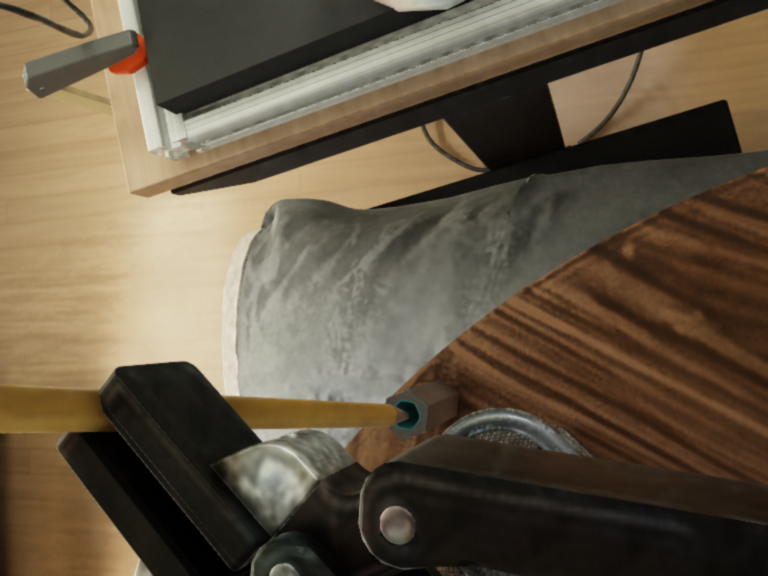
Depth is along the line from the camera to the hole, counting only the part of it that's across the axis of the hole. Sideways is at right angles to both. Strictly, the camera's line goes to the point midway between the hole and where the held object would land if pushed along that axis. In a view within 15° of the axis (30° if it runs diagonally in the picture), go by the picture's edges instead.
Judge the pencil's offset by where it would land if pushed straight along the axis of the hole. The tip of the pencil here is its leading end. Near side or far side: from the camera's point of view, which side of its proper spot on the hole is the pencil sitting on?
Near side
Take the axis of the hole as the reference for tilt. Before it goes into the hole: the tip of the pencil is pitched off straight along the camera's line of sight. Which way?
Toward the lens
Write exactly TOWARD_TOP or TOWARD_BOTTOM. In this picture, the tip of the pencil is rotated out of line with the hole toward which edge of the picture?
TOWARD_BOTTOM
